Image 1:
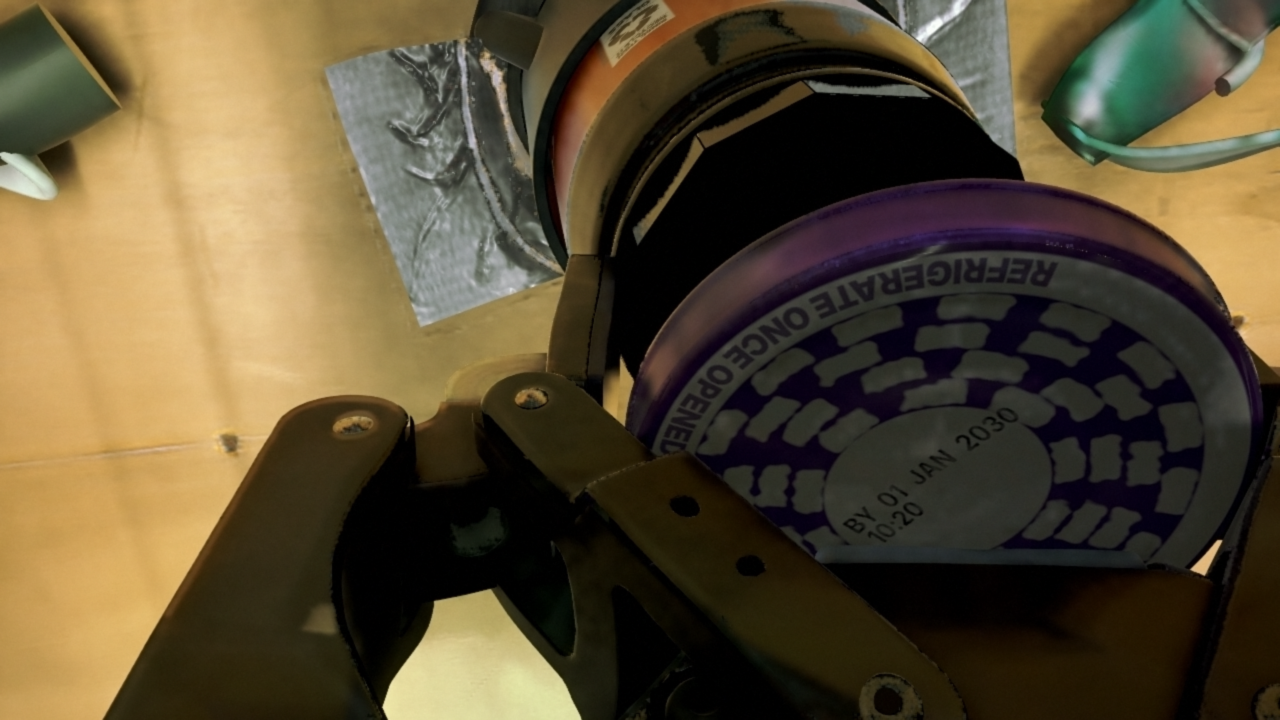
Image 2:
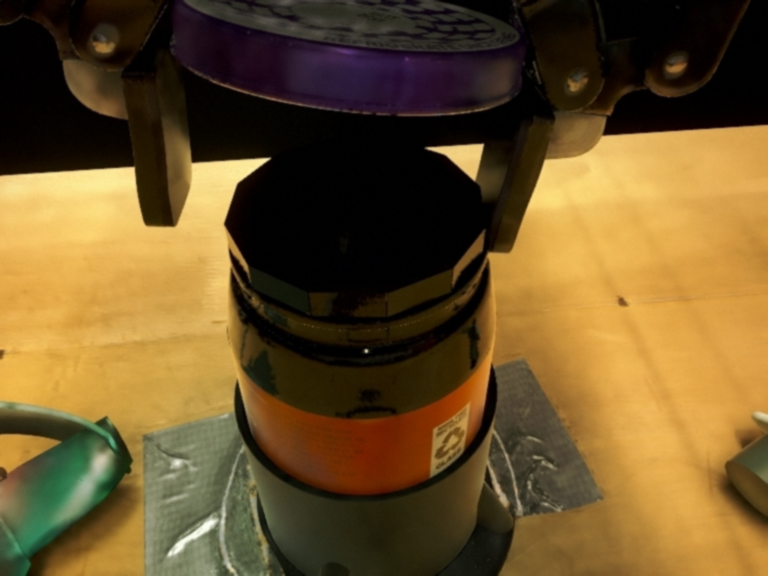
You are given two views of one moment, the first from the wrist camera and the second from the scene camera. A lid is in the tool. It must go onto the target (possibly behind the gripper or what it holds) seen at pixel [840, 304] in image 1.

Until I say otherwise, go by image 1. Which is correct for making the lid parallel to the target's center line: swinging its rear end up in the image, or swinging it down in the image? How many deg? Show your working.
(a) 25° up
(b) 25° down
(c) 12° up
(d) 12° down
Leading end at (922, 438)
10 mm back along its center line: (939, 503)
If it were straight, that would be at (955, 488)
The difference has a component of 15.9 px down in the image
At about 8.04 px/mm, that's 15.9 / 8.04 = 2.0 mm
Its rear end leans asin(2.0 / 10) = 12° that way, so its leading end points up in the image
Final answer: c

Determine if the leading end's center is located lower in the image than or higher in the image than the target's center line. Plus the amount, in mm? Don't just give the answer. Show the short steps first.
Leading end at (922, 438), target at (840, 304)
Gap along the axis ≈ 33.6 mm
Pushed straight on, it lands at (838, 314)
Its miss has a component of 10.2 px down in the image
Scale that way ≈ 6.56 px/mm
Offset = 10.2 / 6.56 = 1.6 mm
Final answer: Lower, 1.6 mm

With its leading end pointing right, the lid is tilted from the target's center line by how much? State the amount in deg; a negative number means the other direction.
8
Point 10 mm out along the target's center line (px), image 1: (861, 335)
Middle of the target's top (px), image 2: (356, 203)
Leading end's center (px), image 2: (350, 60)
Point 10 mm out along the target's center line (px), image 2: (354, 166)
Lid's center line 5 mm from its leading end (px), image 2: (352, 33)
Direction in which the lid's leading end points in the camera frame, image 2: [-0.12, 0.84, 0.53]
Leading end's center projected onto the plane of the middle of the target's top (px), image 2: (356, 199)

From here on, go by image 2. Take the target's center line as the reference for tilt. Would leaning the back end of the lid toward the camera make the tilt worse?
No

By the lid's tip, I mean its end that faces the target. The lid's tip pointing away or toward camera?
toward
